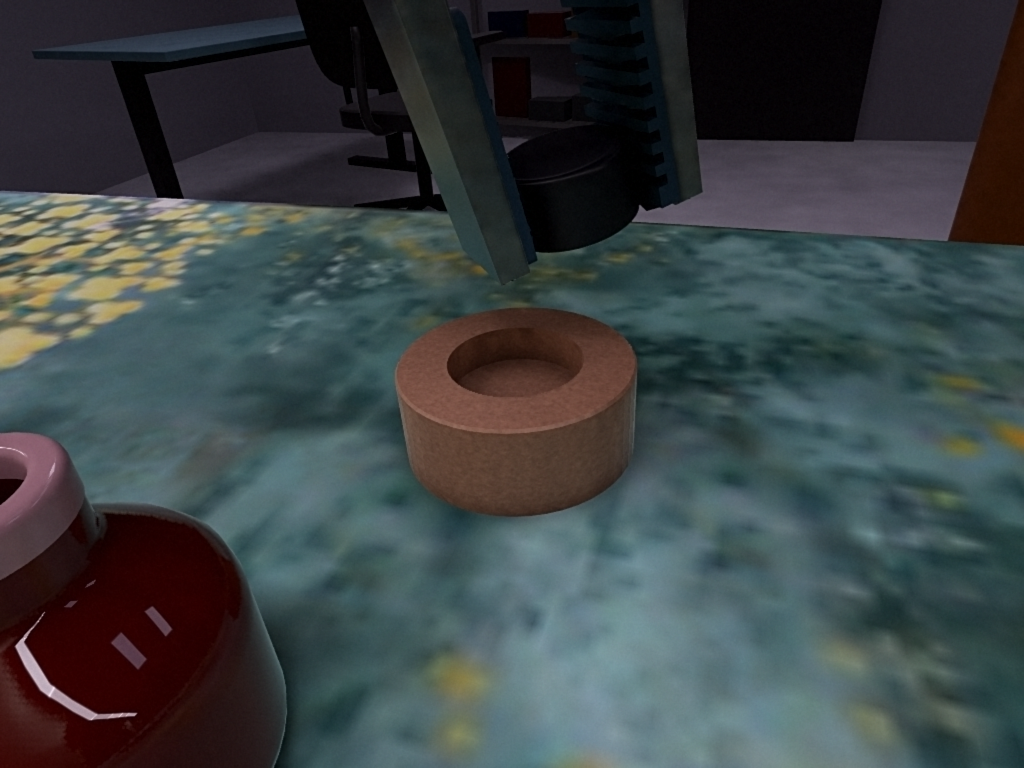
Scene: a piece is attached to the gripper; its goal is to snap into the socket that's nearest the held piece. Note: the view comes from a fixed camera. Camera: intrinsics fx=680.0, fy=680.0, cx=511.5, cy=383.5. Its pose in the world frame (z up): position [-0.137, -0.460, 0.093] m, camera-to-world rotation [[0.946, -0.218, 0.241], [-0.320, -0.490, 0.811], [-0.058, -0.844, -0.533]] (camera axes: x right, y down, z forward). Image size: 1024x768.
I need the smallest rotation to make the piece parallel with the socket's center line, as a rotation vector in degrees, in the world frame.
[-2, 13, 0]

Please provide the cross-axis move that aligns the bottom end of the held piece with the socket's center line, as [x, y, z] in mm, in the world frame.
[-14.5, -1.8, 0.0]

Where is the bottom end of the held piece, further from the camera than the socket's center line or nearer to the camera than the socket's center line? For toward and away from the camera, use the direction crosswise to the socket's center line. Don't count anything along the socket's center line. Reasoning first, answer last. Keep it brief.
Lower end at (573, 218), socket at (515, 359)
Gap along the axis ≈ 27.7 mm
Pushed straight in, it lands at (575, 341)
Its miss has a component of 15.4 px further from the camera
Scale that way ≈ 2.29 px/mm
Offset = 15.4 / 2.29 = 6.7 mm
Answer: further

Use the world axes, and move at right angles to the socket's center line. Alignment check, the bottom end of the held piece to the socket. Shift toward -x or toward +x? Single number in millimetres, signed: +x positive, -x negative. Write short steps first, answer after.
Move to the right ≈ -13.0 mm, along [0.94, -0.34, 0.00]
Move further from the camera ≈ -6.7 mm, along [0.34, 0.94, 0.00]
x: -13.0 × 0.94 + -6.7 × 0.34 = -14.5 mm
Answer: -14.5

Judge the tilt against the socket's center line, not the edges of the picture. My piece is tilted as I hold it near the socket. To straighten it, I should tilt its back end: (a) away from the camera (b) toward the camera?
a

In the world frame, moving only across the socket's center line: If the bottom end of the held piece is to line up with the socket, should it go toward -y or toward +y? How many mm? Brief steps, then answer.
Move to the right ≈ -13.0 mm, along [0.94, -0.34, 0.00]
Move further from the camera ≈ -6.7 mm, along [0.34, 0.94, 0.00]
y: -13.0 × -0.34 + -6.7 × 0.94 = -1.9 mm
Answer: -y, 1.9 mm

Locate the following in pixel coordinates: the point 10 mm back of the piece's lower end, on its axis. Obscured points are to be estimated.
(562, 171)

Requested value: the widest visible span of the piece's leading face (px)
133 px

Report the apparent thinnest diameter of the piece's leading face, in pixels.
58 px

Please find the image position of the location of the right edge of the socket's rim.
(584, 356)

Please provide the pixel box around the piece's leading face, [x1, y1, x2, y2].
[511, 188, 639, 253]

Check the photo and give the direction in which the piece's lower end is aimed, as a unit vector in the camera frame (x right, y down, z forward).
[0.27, 0.75, 0.60]

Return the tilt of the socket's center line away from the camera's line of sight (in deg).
60°

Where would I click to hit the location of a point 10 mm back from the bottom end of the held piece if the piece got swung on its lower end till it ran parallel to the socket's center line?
(573, 167)
